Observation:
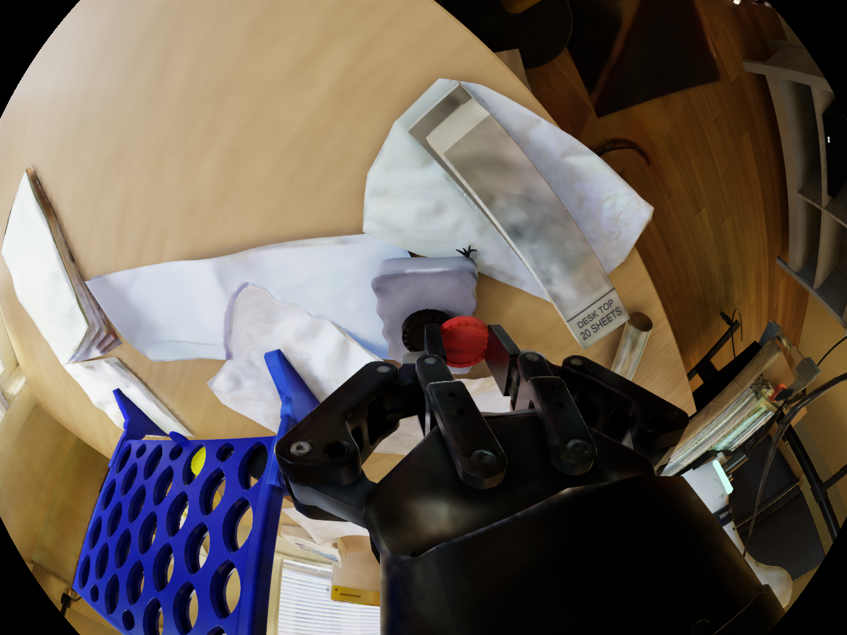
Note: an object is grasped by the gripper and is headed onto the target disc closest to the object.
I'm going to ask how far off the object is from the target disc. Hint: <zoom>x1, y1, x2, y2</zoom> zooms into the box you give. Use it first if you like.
<zoom>360, 240, 550, 430</zoom>
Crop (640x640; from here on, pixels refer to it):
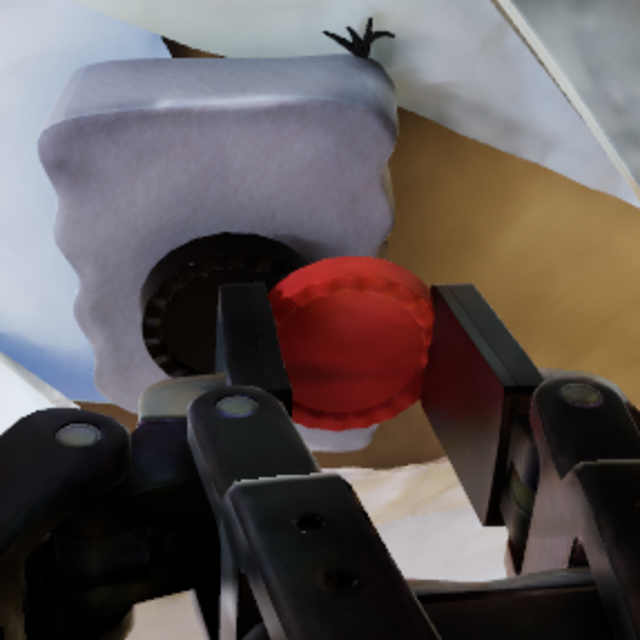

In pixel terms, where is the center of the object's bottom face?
(345, 334)

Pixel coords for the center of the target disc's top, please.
(236, 330)

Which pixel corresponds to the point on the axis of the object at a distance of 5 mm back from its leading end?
(351, 353)

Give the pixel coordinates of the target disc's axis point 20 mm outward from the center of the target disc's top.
(243, 418)

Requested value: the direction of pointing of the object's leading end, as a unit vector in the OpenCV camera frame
[-0.06, -0.55, 0.83]

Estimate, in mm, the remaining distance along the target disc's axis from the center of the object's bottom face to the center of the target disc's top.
5.2 mm

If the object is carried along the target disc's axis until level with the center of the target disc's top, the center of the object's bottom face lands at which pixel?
(341, 313)

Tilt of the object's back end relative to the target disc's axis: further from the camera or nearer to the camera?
Nearer

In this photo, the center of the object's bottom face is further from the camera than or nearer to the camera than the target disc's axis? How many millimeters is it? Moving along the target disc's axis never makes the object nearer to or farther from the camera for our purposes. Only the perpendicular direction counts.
Nearer, 0.5 mm

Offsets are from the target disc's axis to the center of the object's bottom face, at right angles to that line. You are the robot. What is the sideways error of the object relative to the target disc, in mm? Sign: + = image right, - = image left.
+17.7 mm

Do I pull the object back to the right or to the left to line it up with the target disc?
left

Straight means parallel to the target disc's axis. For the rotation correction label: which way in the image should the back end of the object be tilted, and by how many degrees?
Left, 2°

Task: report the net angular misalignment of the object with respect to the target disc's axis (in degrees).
5°
